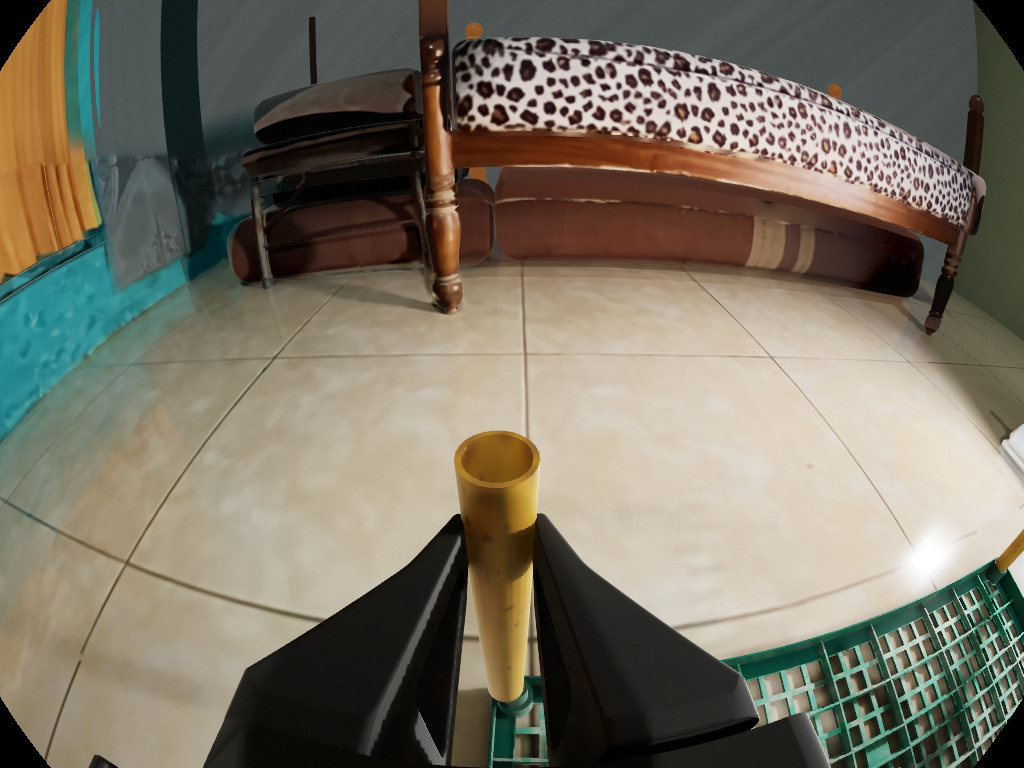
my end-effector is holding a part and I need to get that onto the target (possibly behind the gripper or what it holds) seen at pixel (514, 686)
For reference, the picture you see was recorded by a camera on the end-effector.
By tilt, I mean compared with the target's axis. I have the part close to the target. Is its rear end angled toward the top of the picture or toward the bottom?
Top
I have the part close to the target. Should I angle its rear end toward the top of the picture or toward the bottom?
Bottom
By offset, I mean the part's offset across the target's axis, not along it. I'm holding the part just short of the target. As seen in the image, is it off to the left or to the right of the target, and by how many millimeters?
To the left, 4.9 mm
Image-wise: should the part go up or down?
Up
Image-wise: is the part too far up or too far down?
Too far down
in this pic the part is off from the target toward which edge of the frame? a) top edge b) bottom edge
b
